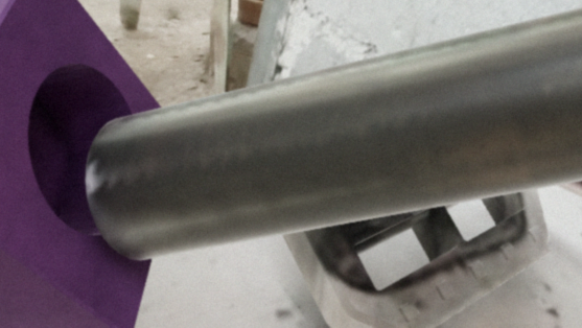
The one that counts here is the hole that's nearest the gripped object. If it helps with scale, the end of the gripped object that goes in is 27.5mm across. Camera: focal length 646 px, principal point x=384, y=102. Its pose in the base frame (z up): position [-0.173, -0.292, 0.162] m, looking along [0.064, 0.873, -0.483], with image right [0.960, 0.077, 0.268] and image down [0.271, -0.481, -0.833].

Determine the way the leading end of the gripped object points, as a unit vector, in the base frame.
[-0.84, 0.02, -0.54]
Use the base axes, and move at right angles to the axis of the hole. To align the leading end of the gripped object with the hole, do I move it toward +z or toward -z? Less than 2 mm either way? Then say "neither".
+z
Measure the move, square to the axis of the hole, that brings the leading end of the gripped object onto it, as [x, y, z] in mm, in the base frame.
[-5.2, -1.0, 9.2]
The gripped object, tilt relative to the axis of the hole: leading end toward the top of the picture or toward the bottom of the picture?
Down
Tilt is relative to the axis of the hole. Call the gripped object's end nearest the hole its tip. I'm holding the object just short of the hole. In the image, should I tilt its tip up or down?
Up
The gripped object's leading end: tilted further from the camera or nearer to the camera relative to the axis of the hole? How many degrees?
Further, 2°
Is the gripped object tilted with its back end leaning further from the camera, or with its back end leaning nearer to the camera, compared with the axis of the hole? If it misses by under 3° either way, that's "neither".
neither
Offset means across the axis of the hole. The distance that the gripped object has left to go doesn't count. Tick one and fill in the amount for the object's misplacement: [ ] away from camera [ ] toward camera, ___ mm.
Away from camera, 6 mm
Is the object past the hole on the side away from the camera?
Yes
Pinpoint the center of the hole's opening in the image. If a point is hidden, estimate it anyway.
x=92, y=148
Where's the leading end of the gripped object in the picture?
x=133, y=188
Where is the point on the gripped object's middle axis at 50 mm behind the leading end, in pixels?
x=381, y=136
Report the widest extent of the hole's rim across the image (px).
174 px
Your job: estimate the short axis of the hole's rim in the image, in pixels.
111 px
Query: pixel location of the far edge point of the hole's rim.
x=140, y=142
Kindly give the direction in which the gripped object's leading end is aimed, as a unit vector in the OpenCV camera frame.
[-0.95, 0.21, 0.22]
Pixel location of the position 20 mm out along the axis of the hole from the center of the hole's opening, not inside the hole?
x=190, y=129
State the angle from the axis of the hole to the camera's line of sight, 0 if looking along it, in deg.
55°
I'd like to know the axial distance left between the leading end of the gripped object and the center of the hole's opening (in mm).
3 mm
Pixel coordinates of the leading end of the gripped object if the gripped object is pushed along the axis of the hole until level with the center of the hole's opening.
x=119, y=190
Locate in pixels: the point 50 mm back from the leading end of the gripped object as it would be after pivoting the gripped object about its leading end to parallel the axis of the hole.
x=384, y=144
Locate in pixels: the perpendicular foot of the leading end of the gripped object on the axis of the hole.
x=107, y=145
